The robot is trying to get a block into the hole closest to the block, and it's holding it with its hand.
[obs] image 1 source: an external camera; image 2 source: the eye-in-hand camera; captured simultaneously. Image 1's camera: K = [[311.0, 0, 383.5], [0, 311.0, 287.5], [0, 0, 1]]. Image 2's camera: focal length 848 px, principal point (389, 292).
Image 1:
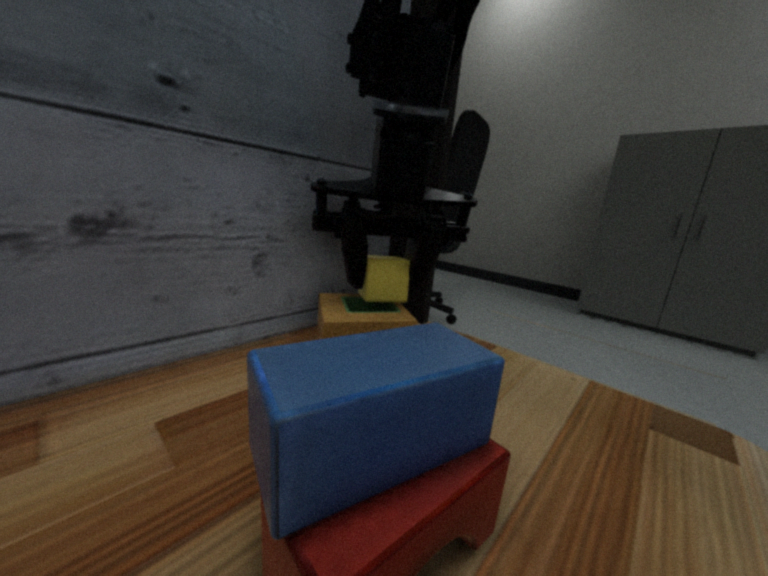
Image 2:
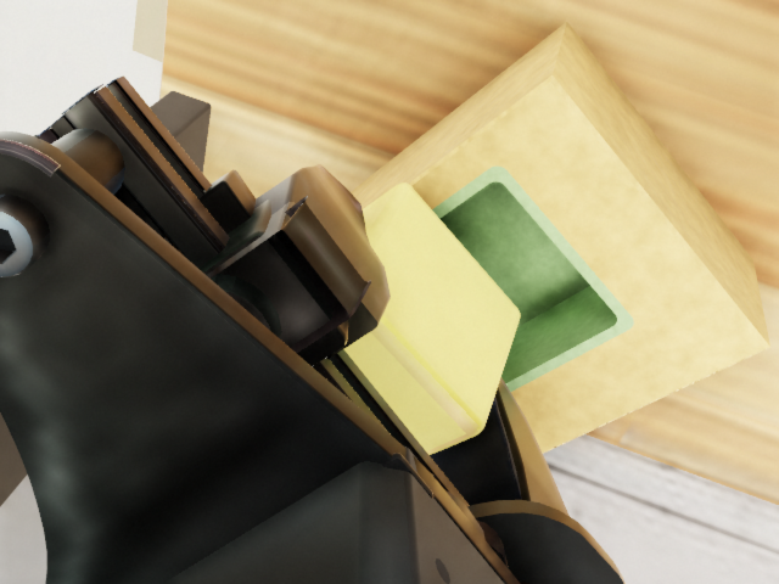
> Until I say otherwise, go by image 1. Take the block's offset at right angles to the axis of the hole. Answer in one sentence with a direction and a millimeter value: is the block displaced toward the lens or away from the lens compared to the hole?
It is displaced 11.2 mm away from the lens.

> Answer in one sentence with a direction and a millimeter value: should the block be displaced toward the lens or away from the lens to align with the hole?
It should be displaced 11.2 mm toward the lens.

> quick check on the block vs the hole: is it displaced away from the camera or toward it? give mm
away from the camera, 11.2 mm

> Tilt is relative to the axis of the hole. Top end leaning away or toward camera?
away

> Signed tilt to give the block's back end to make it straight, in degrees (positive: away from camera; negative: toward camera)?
-5°

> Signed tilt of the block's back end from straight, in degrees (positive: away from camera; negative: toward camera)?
+5°

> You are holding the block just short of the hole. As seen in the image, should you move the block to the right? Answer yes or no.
No

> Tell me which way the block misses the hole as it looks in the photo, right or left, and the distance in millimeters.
Right, 8.2 millimeters
